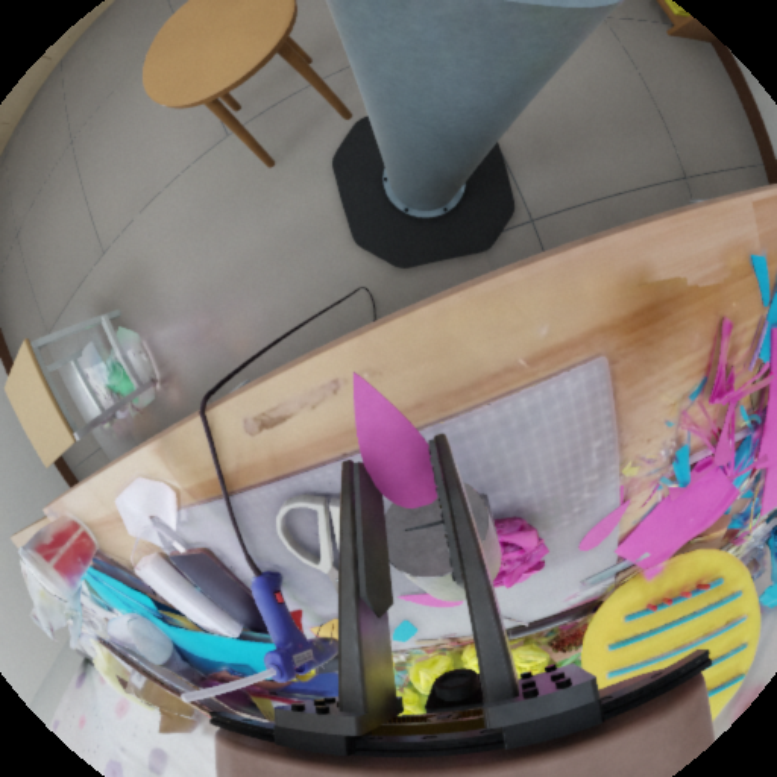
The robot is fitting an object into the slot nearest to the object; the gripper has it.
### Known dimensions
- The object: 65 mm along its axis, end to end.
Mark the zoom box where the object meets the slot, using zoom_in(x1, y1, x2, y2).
zoom_in(280, 340, 510, 570)
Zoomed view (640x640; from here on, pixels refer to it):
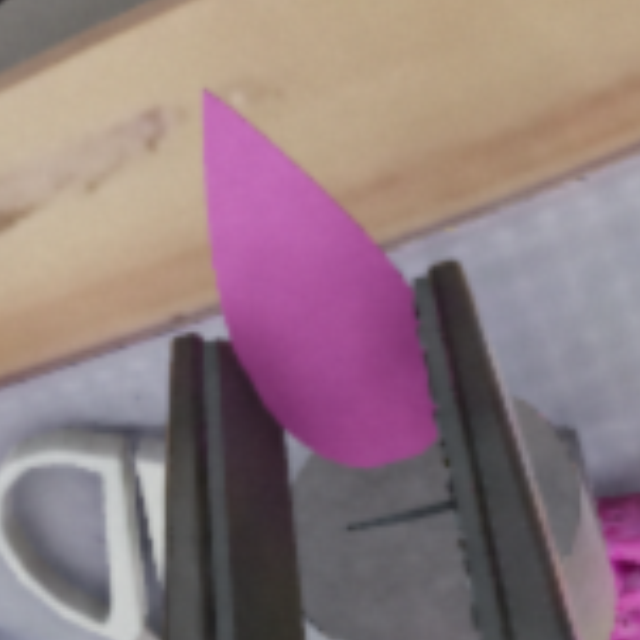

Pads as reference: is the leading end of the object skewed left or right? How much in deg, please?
right, 2°

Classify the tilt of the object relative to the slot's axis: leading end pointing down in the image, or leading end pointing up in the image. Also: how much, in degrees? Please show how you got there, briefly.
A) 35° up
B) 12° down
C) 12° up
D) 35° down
Leading end at (394, 460)
50 mm back along its center line: (257, 193)
If it were straight, that would be at (252, 250)
The difference has a component of 64.7 px up in the image
At about 6.04 px/mm, that's 64.7 / 6.04 = 10.7 mm
Its rear end leans asin(10.7 / 50) = 12° that way, so its leading end points down in the image
So: B
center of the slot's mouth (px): (422, 512)
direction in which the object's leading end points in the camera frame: [0.38, 0.83, 0.40]
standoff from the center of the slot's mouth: 22.0 mm
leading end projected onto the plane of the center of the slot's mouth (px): (434, 519)
